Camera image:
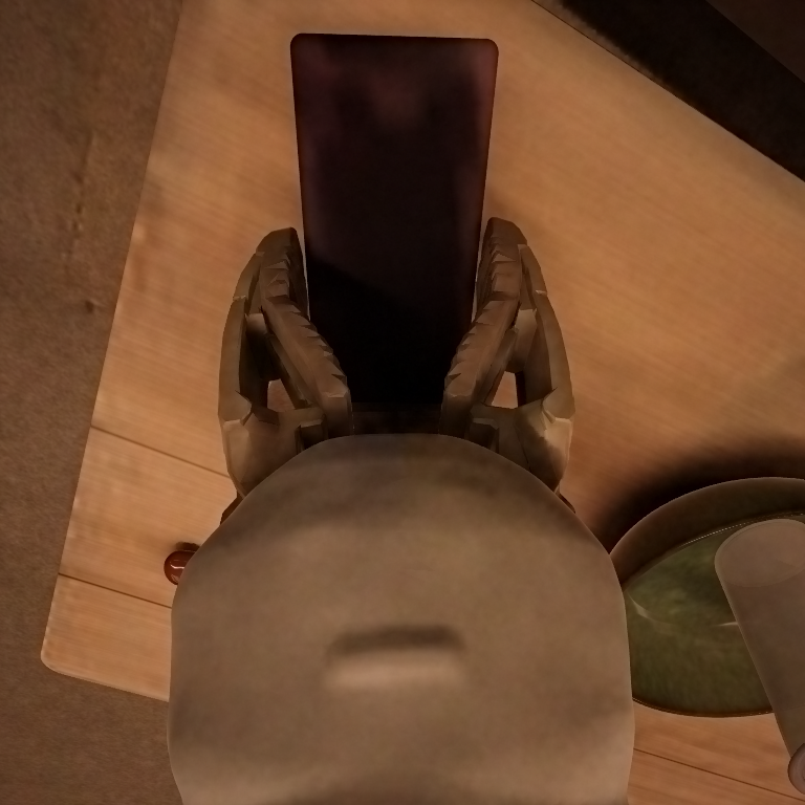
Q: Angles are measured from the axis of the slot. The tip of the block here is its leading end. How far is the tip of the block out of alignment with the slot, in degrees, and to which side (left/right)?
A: 3 degrees, left

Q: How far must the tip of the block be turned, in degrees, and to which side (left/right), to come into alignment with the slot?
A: 3 degrees, right

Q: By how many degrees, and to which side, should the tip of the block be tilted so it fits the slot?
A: 3° to the right

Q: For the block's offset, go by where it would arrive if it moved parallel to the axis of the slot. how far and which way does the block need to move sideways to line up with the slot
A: 1.9 mm left
